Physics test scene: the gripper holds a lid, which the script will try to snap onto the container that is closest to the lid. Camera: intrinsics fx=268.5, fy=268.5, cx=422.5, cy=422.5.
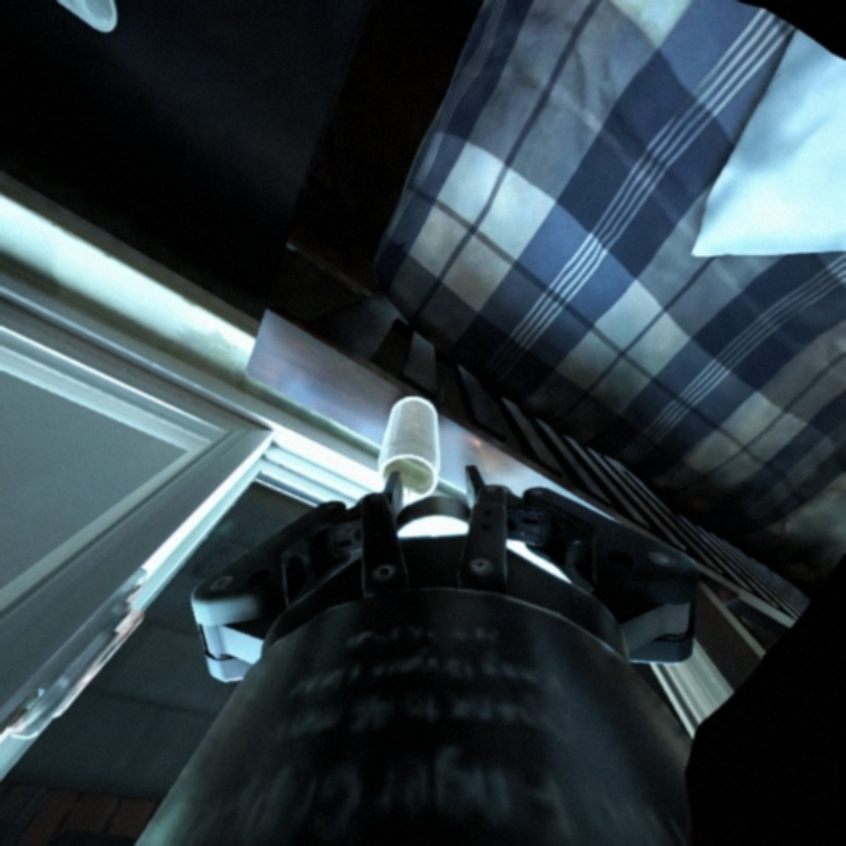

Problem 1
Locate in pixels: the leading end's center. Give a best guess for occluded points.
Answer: [436, 527]

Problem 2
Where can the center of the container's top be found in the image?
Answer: [407, 478]

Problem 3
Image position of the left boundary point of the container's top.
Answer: [377, 478]

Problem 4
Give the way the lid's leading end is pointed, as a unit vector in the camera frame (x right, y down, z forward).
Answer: [0.01, -0.44, 0.90]

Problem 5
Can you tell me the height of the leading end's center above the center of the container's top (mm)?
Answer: 34.9 mm

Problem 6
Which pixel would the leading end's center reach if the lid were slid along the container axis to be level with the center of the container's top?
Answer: [434, 482]

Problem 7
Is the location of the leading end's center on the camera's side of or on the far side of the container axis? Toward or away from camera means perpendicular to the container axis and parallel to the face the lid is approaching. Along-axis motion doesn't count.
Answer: far side

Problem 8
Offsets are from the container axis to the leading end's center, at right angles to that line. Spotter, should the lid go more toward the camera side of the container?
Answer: Yes

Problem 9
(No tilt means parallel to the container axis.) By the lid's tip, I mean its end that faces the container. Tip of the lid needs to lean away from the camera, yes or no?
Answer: No

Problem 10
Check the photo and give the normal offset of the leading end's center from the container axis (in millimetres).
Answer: 17.5 mm
